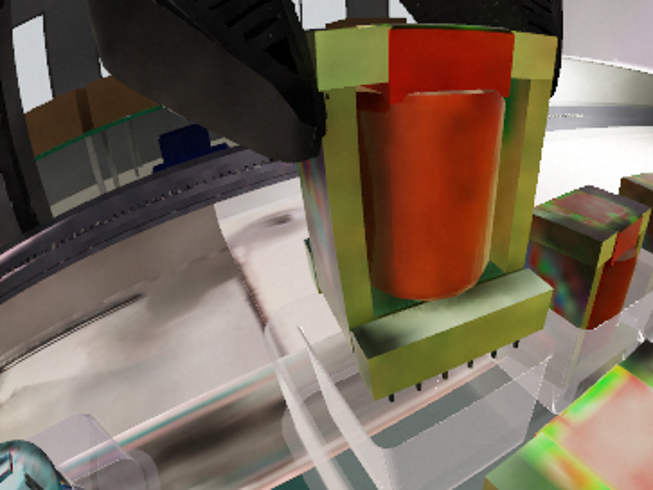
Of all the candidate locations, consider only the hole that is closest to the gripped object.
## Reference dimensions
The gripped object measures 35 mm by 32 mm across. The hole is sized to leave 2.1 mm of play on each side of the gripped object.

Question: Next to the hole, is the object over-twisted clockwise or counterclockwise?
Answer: clockwise
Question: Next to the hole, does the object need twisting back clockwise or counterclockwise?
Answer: counterclockwise
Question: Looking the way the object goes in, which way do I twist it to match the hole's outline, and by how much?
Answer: Counterclockwise, 5°
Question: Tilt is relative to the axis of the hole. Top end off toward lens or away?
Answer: toward
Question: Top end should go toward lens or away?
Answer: away
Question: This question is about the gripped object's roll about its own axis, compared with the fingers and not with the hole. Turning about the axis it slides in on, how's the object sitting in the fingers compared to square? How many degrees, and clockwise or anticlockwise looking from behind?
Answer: 6 degrees clockwise
